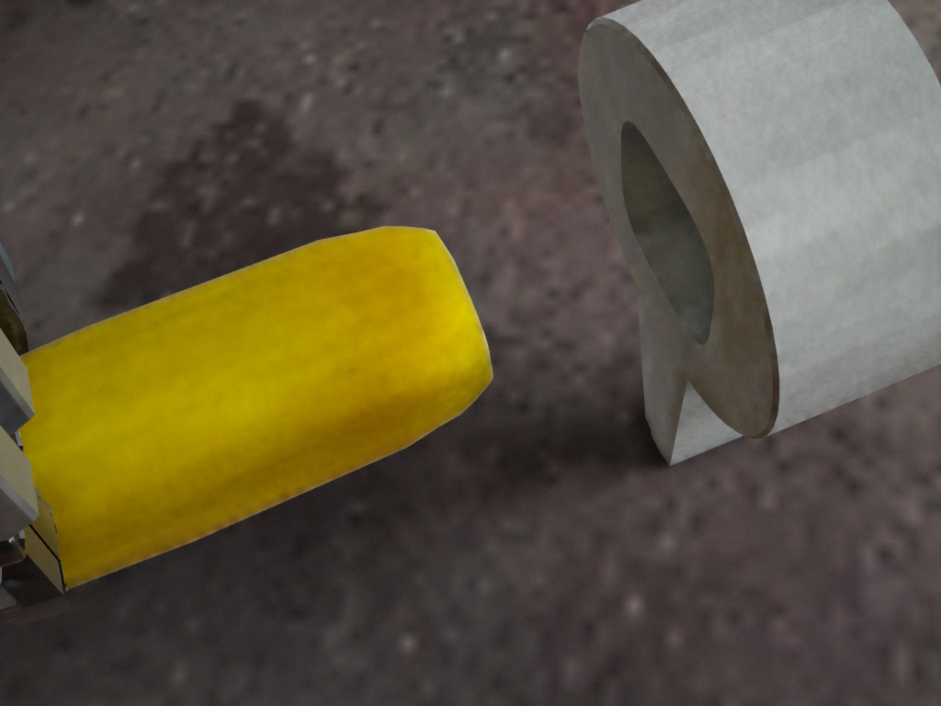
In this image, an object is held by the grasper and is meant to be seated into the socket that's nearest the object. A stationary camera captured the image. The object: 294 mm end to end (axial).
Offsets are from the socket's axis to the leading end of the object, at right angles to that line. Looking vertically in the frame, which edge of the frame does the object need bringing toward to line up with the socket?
The bottom edge

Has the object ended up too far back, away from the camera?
Yes

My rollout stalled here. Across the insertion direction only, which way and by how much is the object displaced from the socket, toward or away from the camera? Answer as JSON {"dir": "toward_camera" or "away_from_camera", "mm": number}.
{"dir": "away_from_camera", "mm": 4}
